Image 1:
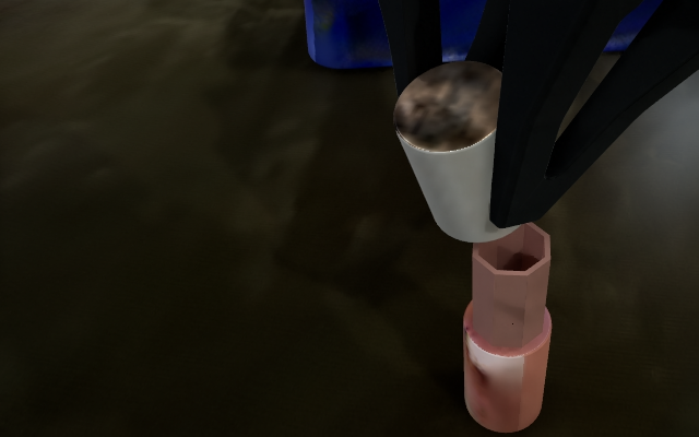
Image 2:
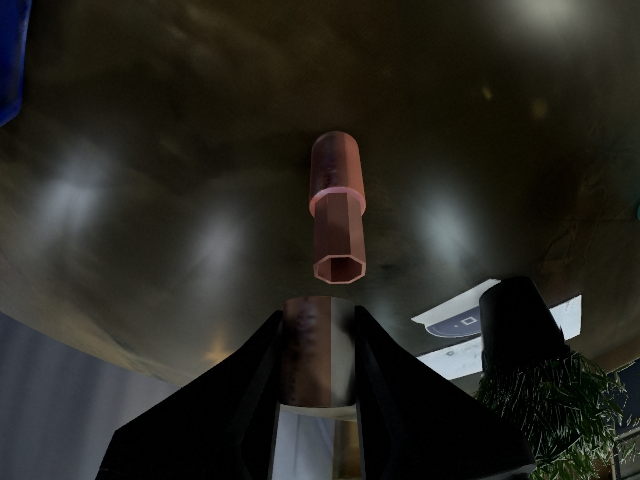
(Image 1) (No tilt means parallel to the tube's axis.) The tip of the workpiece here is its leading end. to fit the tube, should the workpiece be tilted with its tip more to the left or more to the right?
left

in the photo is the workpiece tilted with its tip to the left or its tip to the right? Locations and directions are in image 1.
right

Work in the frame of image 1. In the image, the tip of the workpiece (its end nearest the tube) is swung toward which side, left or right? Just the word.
right

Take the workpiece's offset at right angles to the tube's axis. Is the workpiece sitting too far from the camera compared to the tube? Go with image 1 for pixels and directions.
Yes

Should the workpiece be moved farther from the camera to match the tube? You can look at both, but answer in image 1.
No

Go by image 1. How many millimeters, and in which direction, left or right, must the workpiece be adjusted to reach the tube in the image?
7.4 mm, right

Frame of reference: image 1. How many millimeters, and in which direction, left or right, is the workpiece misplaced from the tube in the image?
7.4 mm, left

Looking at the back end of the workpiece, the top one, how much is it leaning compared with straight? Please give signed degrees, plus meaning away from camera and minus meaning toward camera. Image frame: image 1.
-10°

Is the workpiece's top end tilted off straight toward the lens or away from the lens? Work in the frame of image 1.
Toward the lens, 10 degrees.

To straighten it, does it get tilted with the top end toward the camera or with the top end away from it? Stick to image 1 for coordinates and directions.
Top away
